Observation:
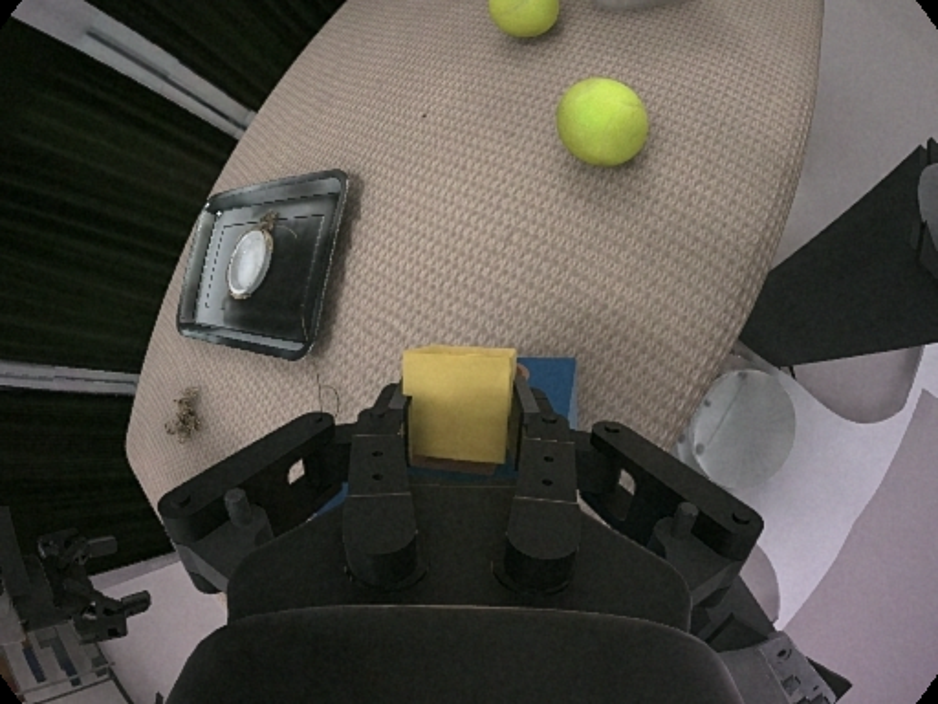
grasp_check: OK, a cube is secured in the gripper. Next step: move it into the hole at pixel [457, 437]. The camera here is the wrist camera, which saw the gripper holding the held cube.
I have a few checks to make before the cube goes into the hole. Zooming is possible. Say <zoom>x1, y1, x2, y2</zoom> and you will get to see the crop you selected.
<zoom>260, 250, 620, 610</zoom>
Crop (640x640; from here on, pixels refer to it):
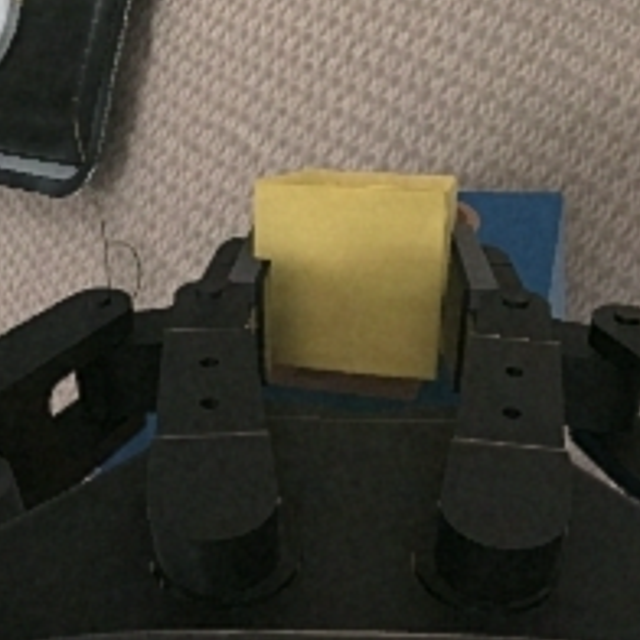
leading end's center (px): x=359, y=345
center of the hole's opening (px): x=351, y=333
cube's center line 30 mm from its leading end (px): x=364, y=207
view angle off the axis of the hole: 55°
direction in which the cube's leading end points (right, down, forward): [-0.04, 1.00, 0.08]
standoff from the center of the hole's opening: 0.0120 m
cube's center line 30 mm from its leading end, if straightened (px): x=338, y=221
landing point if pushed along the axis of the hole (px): x=367, y=386
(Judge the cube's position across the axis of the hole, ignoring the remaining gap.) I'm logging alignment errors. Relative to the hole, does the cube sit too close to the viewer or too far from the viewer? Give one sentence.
It sits too close to the viewer.
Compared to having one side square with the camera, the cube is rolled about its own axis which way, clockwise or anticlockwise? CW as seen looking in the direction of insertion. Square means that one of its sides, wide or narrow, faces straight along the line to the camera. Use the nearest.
clockwise
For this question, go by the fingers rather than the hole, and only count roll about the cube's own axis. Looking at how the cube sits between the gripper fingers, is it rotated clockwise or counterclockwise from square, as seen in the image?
Clockwise
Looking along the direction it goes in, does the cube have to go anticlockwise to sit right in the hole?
No
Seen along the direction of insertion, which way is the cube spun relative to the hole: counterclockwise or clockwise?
It's spun counterclockwise.
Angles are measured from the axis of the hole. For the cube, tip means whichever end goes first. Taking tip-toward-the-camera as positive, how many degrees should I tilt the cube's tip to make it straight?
-18 degrees
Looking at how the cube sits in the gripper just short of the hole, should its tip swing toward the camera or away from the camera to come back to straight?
Its tip should swing 18° away from the camera.
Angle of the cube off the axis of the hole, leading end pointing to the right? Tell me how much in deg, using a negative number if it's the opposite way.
-11
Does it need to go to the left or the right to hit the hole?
left
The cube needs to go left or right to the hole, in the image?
Left
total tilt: 21°
